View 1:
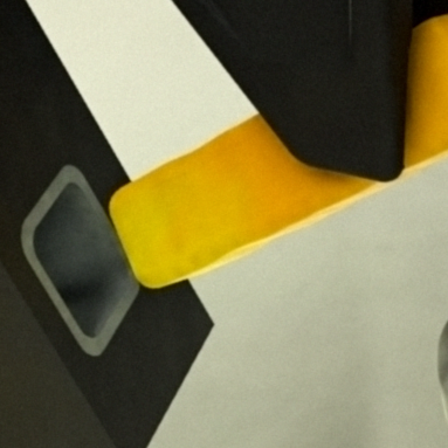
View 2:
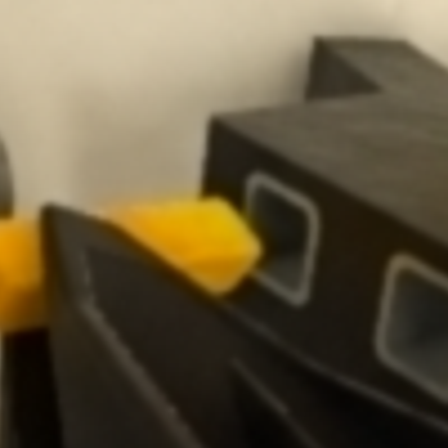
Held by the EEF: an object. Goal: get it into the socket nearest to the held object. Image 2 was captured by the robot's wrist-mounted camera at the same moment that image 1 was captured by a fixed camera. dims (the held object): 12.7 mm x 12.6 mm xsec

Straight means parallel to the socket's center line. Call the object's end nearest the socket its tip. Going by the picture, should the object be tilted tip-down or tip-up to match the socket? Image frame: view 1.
tip-up

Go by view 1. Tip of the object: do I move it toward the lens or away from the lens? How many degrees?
Toward the lens, 11.4°

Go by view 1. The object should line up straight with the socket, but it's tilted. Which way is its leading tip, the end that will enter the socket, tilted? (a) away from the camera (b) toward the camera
a

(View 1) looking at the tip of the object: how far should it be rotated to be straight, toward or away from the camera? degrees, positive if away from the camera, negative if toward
-11.4°

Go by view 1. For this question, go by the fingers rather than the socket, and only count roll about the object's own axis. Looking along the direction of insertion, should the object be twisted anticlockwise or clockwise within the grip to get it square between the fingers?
anticlockwise

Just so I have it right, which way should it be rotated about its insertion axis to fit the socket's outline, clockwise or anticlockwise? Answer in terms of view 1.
Anticlockwise

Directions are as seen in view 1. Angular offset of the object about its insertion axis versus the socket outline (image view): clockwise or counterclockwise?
clockwise

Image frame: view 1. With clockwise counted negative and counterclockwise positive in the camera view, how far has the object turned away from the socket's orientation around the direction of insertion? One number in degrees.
-25.1°
